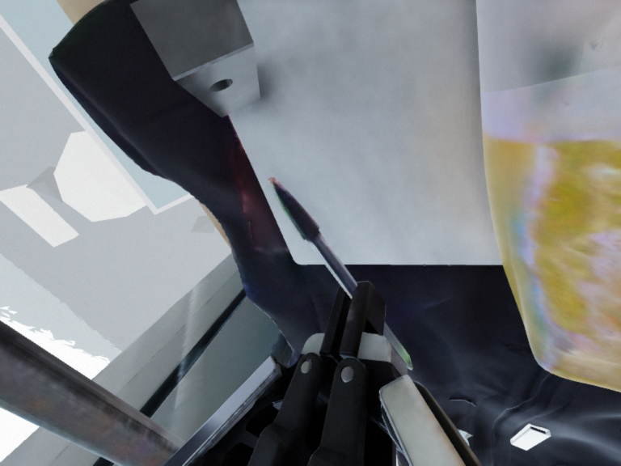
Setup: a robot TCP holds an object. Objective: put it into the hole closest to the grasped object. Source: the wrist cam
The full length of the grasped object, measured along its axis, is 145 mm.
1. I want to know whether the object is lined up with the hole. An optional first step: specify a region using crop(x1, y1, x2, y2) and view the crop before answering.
crop(100, 40, 340, 280)
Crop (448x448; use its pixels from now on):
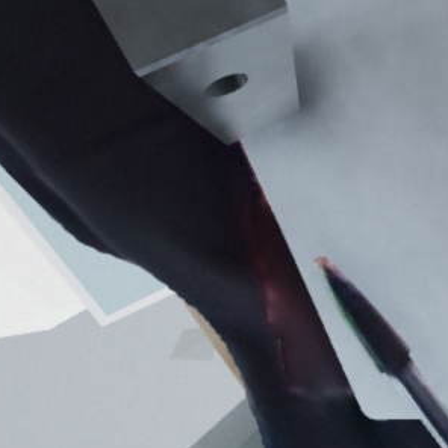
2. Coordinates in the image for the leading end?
(317, 257)
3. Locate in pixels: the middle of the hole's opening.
(226, 85)
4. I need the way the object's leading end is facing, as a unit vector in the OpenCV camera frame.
[-0.57, -0.75, -0.34]
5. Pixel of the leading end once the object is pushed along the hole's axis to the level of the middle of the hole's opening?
(233, 86)
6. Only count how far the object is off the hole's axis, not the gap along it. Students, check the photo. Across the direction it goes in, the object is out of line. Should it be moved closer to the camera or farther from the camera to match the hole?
Closer
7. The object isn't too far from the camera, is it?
Yes, it is.
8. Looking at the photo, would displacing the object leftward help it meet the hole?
Yes
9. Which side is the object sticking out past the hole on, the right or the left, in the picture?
right
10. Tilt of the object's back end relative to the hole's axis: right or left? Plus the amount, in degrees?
12 degrees right
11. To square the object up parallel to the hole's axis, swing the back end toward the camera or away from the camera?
away
